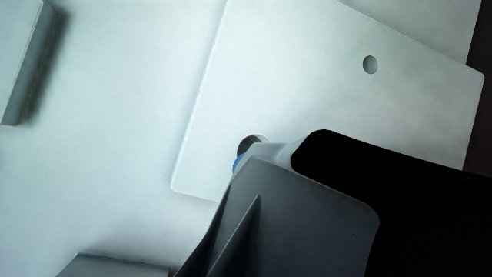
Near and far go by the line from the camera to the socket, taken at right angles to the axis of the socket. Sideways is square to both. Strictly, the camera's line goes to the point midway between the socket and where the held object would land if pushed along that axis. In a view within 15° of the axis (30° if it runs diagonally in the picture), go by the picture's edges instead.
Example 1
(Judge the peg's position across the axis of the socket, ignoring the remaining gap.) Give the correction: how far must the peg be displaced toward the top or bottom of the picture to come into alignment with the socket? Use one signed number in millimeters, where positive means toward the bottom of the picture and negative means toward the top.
-7.4 mm

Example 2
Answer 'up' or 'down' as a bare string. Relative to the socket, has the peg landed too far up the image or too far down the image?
down

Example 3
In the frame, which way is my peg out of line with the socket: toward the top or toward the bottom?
bottom
